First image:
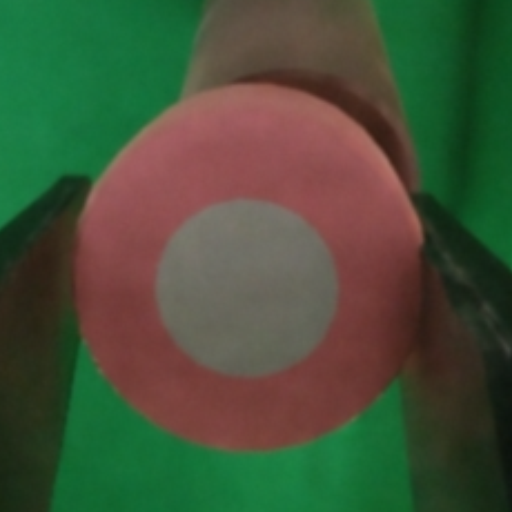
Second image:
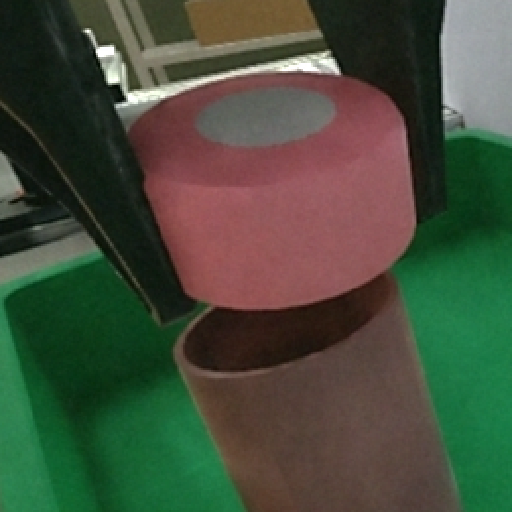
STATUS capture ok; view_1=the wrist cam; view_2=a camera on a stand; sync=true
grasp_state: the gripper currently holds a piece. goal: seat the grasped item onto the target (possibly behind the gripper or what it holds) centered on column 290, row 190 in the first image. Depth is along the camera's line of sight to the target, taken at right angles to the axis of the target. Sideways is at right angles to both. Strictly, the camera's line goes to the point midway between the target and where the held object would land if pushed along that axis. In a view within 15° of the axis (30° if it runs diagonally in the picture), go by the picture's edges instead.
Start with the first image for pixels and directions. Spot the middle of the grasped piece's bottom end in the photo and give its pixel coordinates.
(253, 236)
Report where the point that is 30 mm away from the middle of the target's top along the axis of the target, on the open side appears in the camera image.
(292, 294)
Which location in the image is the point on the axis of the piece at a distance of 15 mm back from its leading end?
(249, 265)
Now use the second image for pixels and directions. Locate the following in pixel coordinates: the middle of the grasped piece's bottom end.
(295, 230)
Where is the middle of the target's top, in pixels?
(291, 312)
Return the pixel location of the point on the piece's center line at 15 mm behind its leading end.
(279, 164)
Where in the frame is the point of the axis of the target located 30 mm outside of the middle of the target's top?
(240, 172)
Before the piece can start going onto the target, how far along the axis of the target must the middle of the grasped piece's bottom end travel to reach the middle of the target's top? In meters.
0.0160 m
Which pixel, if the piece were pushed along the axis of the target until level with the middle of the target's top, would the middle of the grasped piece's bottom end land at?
(320, 300)
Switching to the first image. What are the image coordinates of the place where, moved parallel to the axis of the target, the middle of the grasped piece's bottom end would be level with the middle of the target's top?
(256, 185)
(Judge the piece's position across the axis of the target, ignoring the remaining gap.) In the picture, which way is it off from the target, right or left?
left
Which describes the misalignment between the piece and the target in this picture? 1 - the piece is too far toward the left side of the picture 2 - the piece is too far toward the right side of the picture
1
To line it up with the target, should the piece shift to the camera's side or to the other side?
the other side
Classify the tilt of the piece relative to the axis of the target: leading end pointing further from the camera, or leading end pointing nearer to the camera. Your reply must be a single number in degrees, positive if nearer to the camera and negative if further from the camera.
-15
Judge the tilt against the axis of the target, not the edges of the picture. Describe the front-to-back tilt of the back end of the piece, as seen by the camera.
Leaning toward the camera
